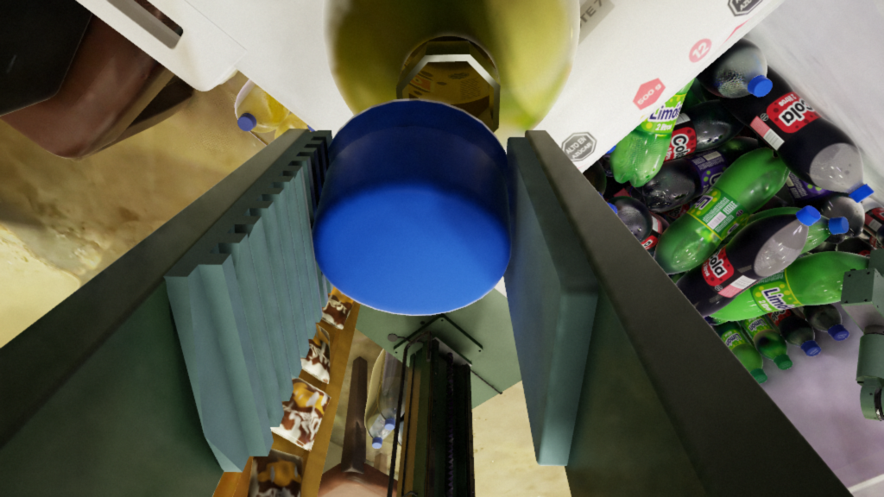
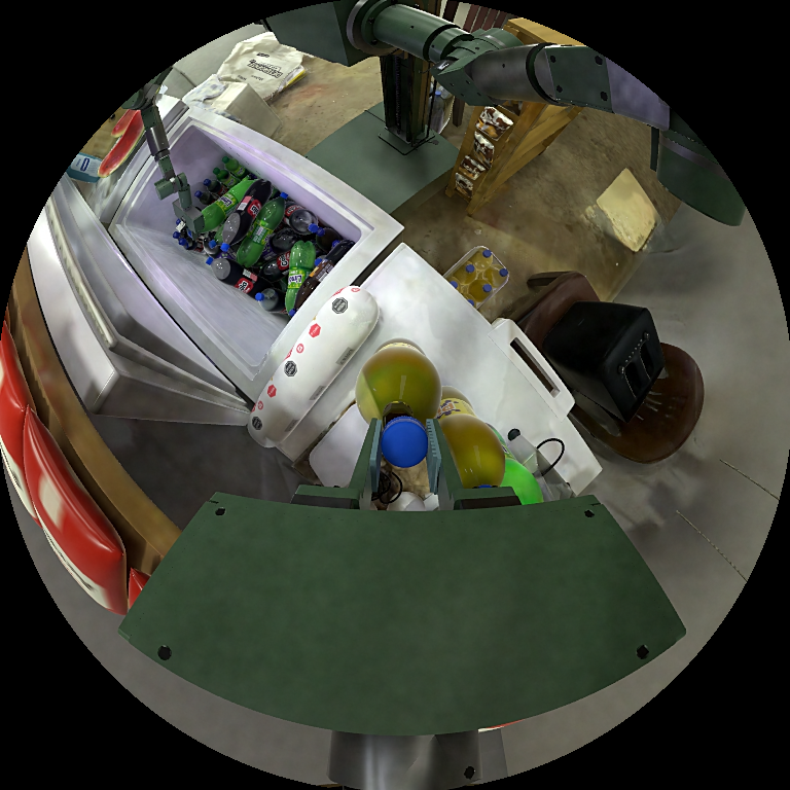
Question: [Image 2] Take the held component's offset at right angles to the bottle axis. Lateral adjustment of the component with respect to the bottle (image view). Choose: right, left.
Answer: Left
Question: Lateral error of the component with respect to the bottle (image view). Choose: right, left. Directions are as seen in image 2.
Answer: Right
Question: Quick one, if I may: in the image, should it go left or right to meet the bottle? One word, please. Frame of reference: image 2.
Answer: left
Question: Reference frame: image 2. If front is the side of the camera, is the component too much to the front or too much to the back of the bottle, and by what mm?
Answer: Too much to the front, 1.4 mm.
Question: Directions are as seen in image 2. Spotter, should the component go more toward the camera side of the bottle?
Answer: No
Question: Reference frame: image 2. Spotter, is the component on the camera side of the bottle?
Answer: Yes
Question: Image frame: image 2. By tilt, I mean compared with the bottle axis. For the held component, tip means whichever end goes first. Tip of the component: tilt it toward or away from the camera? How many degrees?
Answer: Toward, 13°
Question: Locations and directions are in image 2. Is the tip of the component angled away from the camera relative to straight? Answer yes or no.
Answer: yes
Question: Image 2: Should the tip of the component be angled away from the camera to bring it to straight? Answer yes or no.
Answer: no
